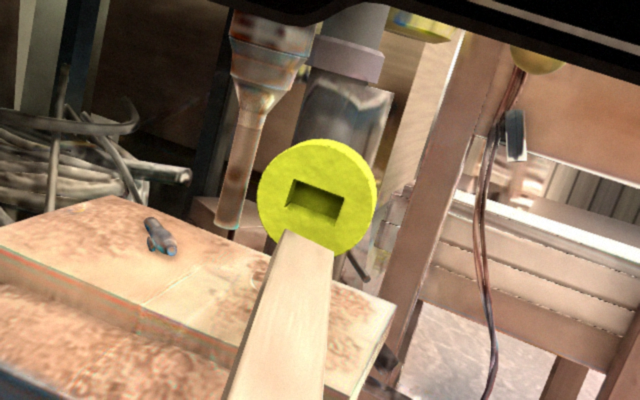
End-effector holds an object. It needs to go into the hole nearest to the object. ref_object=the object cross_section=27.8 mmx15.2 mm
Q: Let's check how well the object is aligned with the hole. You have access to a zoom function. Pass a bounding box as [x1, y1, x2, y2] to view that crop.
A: [130, 90, 390, 350]
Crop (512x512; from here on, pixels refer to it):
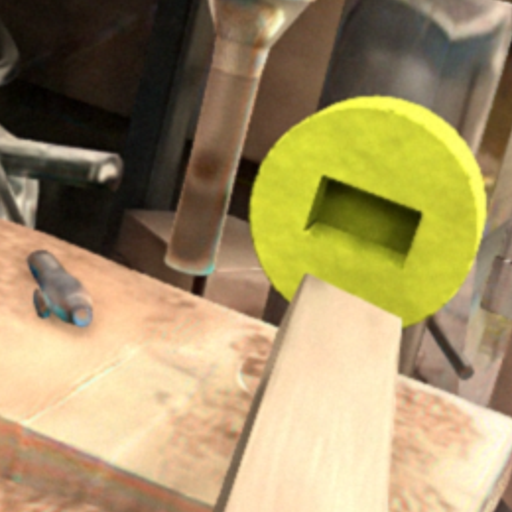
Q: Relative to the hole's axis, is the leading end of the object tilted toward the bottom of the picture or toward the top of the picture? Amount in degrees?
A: up, 4 degrees
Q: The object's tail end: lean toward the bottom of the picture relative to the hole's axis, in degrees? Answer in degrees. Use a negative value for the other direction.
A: 4
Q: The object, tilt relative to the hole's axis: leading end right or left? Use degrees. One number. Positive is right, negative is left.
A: -6
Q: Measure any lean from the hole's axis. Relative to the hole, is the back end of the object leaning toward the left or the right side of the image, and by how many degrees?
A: Toward the right side, 6 degrees
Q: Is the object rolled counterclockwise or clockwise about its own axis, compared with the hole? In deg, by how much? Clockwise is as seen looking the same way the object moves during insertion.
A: clockwise, 7 degrees
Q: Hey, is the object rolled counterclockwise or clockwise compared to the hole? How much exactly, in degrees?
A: clockwise, 7 degrees
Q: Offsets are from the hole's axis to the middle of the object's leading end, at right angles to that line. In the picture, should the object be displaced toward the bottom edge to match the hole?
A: No
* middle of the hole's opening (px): x=362, y=222
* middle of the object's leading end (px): x=341, y=319
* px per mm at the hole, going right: 3.5
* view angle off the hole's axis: 16 degrees
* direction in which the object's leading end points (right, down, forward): [0.05, -0.27, 0.96]
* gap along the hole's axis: 34 mm
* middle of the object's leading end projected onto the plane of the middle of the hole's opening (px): x=364, y=285
